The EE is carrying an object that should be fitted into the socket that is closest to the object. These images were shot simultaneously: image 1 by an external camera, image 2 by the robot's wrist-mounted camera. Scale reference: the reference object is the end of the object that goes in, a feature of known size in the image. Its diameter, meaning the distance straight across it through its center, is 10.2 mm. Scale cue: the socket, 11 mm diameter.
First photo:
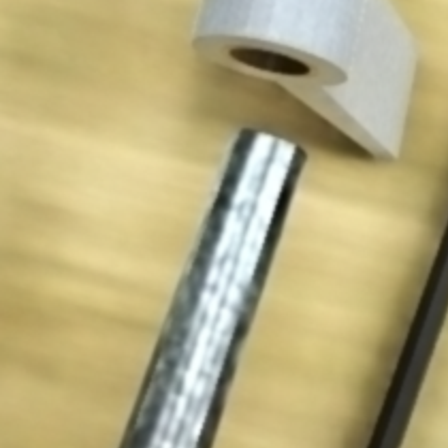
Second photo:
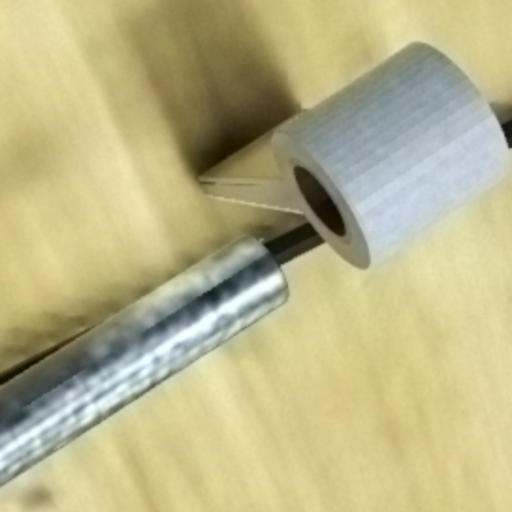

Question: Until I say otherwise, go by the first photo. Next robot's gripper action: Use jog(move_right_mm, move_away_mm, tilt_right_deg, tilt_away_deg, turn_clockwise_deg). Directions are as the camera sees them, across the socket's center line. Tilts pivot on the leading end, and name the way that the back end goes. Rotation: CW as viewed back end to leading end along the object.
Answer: jog(-2.5, 2.1, 6, 6, 0)
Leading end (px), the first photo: (270, 143)
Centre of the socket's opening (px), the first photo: (269, 61)
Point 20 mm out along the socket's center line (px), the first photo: (234, 211)
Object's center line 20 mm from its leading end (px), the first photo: (217, 296)
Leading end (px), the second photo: (265, 267)
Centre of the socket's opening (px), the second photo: (319, 201)
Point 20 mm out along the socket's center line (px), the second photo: (192, 285)
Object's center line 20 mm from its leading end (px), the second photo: (137, 348)
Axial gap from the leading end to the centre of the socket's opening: 10.9 mm
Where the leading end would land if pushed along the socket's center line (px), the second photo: (334, 221)
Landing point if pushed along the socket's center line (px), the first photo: (289, 62)
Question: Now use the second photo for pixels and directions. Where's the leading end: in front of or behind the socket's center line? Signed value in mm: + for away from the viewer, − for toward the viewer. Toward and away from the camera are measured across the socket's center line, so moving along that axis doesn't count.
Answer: -0.2
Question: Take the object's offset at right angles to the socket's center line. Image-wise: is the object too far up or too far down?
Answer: Too far down
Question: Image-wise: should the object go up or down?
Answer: Up
